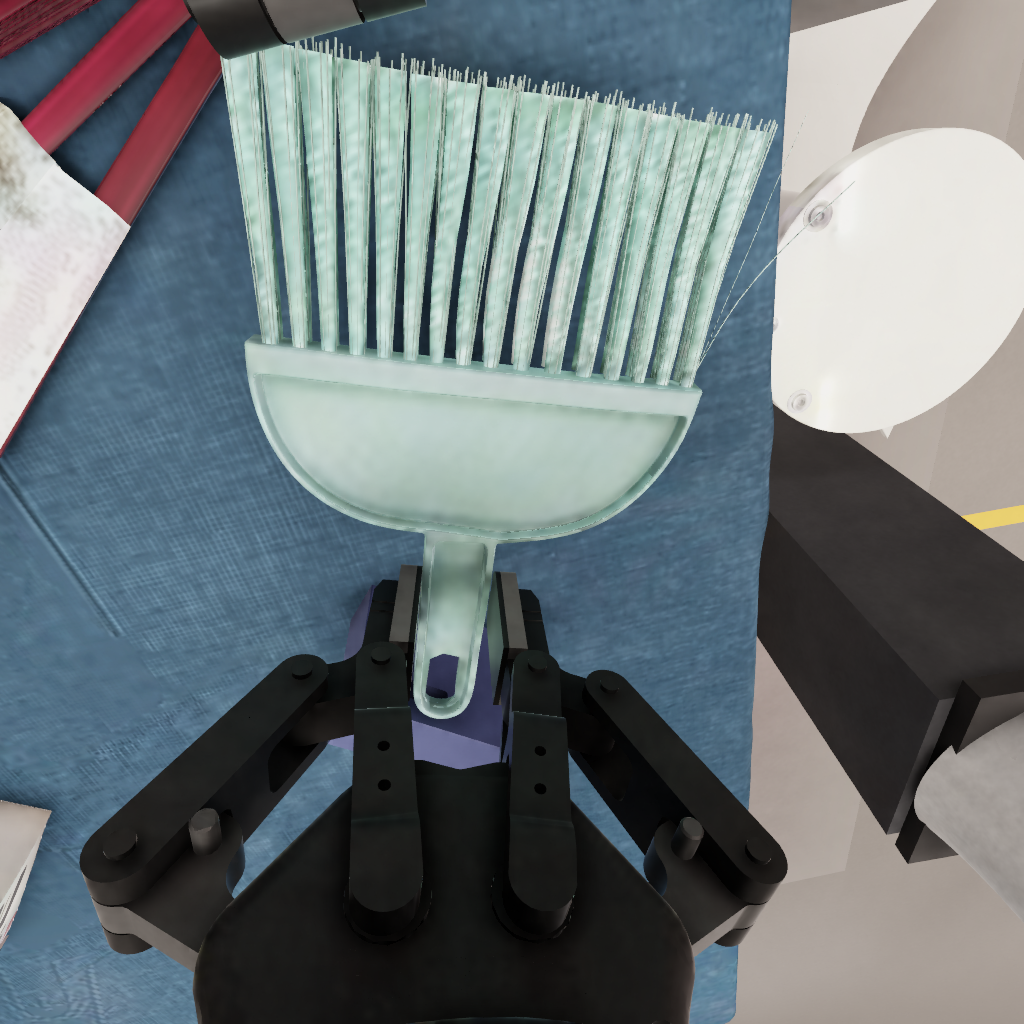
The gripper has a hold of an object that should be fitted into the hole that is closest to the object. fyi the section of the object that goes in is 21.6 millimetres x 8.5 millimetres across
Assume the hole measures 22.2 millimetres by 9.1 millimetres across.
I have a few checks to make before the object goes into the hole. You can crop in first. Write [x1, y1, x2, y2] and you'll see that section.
[350, 510, 610, 770]
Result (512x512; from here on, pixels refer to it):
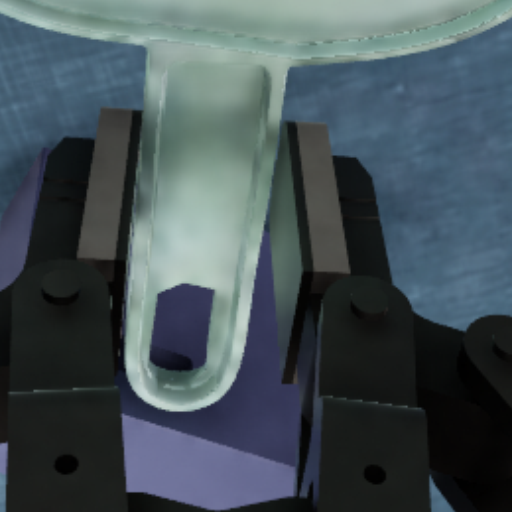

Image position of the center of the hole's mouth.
(142, 359)

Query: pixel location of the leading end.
(177, 397)

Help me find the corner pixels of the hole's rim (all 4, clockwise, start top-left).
(91, 324), (192, 358), (193, 394), (88, 360)

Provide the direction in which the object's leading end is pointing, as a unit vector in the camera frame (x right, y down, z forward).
[-0.13, 0.87, 0.48]

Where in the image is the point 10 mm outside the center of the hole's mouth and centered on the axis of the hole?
(166, 325)

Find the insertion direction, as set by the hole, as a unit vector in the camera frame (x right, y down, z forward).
[-0.51, 0.76, 0.40]

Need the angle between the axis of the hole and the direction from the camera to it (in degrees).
49°

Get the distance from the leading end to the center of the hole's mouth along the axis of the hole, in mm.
2.0 mm

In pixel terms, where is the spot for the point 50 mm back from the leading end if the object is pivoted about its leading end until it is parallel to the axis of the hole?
(313, 212)

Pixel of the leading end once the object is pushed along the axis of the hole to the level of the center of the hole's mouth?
(172, 403)

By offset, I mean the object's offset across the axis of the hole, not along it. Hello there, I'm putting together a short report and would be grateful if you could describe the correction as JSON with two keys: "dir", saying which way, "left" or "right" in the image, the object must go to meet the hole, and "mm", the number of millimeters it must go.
{"dir": "left", "mm": 9.6}

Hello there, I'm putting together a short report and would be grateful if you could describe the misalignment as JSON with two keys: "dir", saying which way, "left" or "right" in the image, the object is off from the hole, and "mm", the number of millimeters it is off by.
{"dir": "right", "mm": 9.6}

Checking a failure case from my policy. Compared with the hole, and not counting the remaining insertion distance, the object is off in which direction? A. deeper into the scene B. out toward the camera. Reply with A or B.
B

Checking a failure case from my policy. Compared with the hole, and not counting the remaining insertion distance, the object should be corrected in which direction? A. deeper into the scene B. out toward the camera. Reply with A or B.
A

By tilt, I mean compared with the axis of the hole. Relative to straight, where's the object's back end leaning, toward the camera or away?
It's leaning toward the camera.

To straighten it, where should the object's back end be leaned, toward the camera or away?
It should be leaned away from the camera.
